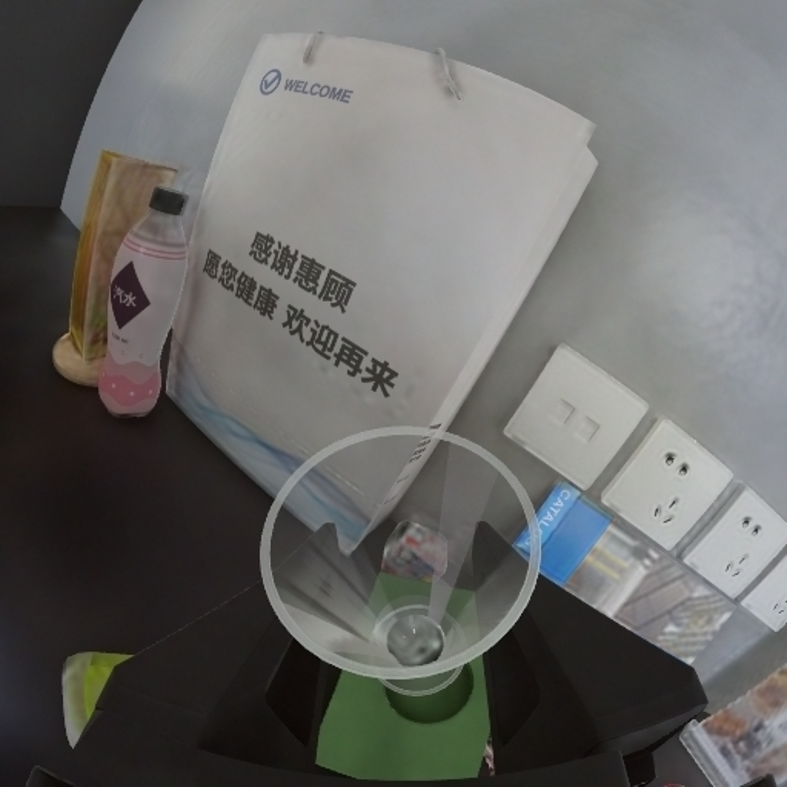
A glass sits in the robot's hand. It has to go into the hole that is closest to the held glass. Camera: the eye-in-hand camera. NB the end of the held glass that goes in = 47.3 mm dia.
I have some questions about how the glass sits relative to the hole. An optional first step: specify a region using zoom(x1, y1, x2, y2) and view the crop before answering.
zoom(160, 320, 610, 770)
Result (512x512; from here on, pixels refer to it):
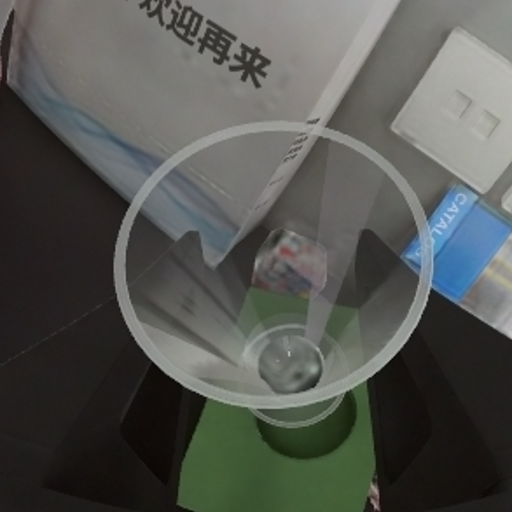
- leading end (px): (292, 375)
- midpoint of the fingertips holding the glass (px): (279, 249)
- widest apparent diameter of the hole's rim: 104 px
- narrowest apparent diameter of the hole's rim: 93 px
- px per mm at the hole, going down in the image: 1.9
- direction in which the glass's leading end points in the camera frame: [0.08, 0.72, 0.69]

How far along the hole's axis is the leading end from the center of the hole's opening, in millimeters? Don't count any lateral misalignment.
Unclear when looking along the axis: about 16 to 40 mm. A side view would settle it.
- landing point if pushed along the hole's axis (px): (294, 388)

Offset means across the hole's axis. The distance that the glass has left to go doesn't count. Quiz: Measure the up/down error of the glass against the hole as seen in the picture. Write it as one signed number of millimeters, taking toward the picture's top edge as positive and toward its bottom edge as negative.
+12 mm

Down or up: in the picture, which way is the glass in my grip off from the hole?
up

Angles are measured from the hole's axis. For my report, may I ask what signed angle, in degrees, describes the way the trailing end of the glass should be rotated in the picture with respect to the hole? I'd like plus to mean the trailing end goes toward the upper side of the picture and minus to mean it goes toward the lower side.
+4.2°

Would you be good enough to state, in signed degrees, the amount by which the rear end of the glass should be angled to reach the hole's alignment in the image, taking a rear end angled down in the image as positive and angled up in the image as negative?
-4.2°

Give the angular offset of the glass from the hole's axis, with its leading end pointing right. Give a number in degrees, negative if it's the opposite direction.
-0.2
